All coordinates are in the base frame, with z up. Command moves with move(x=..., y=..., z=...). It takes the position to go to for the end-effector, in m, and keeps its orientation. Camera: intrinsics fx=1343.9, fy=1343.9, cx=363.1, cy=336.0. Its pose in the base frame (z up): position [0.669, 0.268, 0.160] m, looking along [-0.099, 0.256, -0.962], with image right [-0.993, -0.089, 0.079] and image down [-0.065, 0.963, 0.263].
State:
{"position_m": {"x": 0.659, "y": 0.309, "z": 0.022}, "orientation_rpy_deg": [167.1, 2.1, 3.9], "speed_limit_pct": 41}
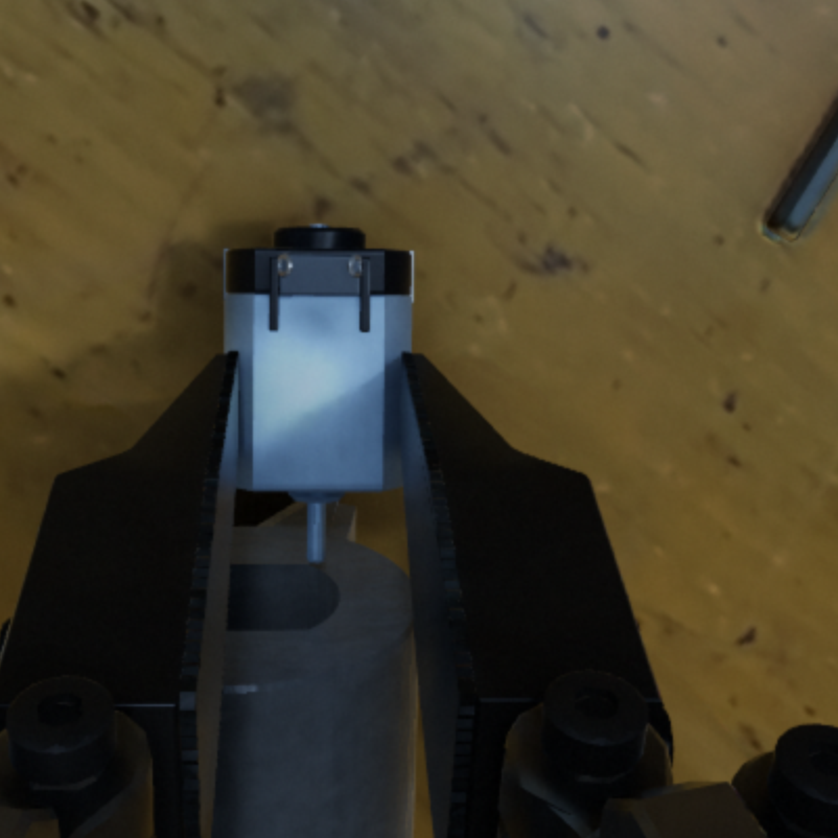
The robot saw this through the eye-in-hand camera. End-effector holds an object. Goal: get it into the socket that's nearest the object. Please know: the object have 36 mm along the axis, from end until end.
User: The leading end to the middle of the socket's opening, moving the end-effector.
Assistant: move(x=0.667, y=0.313, z=0.024)
